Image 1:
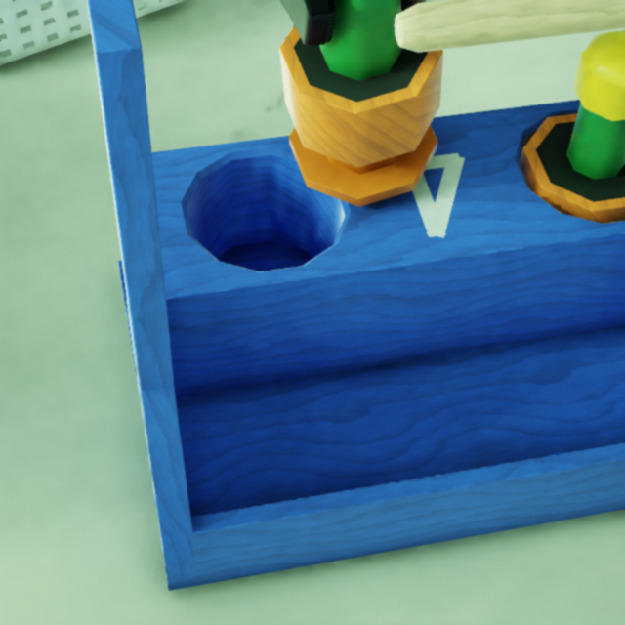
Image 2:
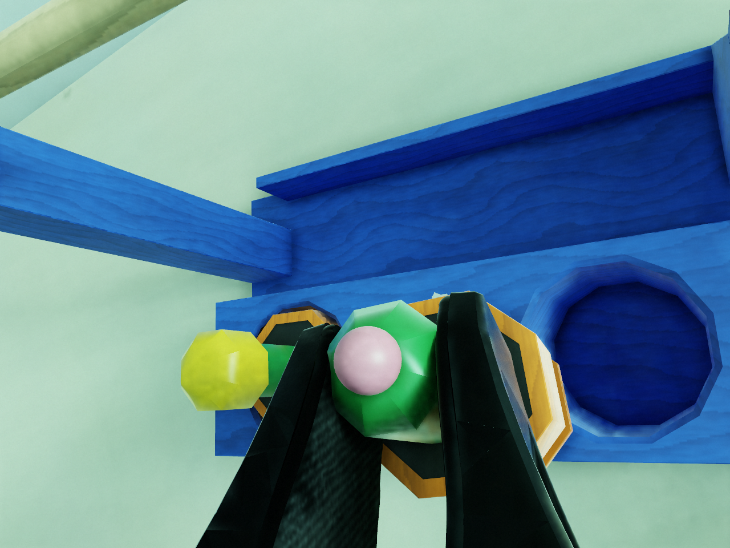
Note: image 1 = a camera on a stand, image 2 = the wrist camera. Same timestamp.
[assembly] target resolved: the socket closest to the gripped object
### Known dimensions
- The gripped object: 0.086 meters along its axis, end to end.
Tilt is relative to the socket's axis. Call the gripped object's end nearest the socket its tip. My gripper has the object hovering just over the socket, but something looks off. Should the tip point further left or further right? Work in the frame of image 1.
Further left.

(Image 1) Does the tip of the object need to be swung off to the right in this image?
No.

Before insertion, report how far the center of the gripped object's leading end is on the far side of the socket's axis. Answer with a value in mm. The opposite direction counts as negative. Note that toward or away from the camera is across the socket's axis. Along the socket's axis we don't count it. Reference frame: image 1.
21.2

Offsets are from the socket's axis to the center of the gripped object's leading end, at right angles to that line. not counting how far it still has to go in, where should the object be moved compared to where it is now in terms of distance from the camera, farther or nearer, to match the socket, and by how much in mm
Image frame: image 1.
nearer, 21.2 mm

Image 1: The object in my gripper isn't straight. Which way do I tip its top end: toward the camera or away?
Away from the camera.
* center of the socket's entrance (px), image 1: (265, 207)
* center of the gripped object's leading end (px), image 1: (363, 146)
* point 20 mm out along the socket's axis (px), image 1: (266, 157)
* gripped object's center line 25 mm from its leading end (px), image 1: (361, 90)
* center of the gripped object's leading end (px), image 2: (489, 408)
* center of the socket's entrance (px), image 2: (610, 347)
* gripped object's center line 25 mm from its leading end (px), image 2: (465, 399)
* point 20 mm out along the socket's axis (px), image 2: (598, 344)
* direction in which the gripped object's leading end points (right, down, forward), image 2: [0.41, 0.29, 0.87]
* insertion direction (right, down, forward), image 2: [0.50, 0.15, 0.85]
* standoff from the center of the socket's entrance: 5.3 mm
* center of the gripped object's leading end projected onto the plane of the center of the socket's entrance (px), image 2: (495, 407)
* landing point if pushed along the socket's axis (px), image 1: (361, 159)
